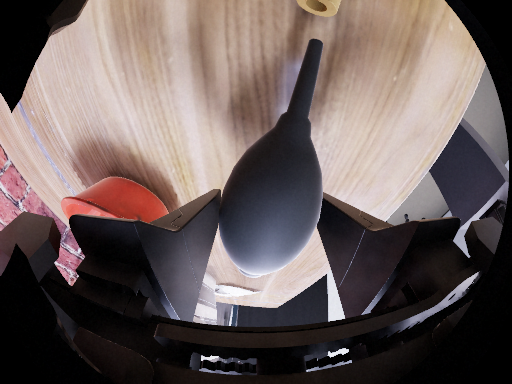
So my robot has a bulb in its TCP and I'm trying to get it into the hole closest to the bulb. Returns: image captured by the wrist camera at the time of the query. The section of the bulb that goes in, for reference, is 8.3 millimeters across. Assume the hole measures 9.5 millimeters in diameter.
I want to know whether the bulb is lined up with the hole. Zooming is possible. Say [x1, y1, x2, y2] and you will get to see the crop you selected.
[240, 0, 370, 130]
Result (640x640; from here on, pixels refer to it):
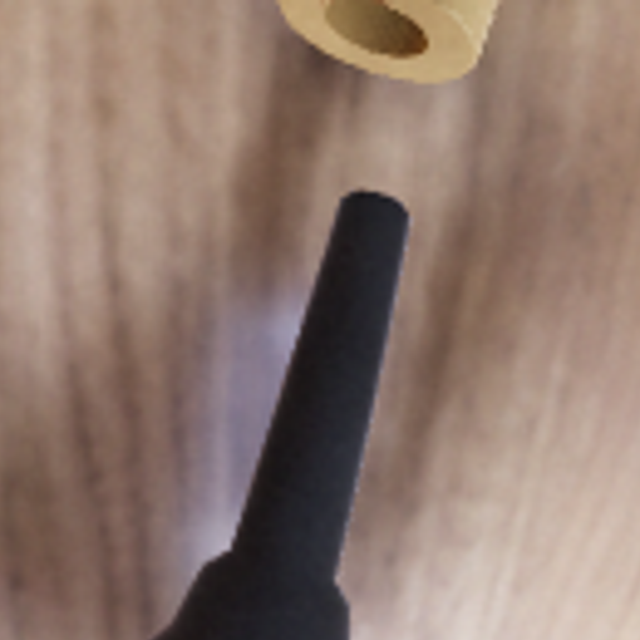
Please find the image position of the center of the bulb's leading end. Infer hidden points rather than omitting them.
(377, 201)
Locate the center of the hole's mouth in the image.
(376, 28)
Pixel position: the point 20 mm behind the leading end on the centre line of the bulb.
(328, 397)
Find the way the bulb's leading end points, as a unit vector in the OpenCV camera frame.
[0.21, -0.86, -0.47]
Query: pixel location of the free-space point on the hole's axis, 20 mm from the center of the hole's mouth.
(309, 198)
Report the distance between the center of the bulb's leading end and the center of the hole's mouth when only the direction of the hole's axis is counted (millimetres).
16.5
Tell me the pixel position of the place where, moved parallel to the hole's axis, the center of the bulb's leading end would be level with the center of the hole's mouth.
(428, 66)
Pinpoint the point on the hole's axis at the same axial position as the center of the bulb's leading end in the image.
(322, 166)
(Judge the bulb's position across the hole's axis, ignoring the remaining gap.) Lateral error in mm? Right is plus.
5.5 mm
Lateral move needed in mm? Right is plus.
-5.5 mm
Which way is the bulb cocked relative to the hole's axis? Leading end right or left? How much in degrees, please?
6.2 degrees left
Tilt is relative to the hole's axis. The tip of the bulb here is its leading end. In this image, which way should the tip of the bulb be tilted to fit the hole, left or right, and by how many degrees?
Right, 6.2 degrees
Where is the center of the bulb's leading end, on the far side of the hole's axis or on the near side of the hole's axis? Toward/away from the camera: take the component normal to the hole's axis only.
far side
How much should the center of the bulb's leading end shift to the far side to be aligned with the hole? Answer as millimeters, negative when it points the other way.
-3.4
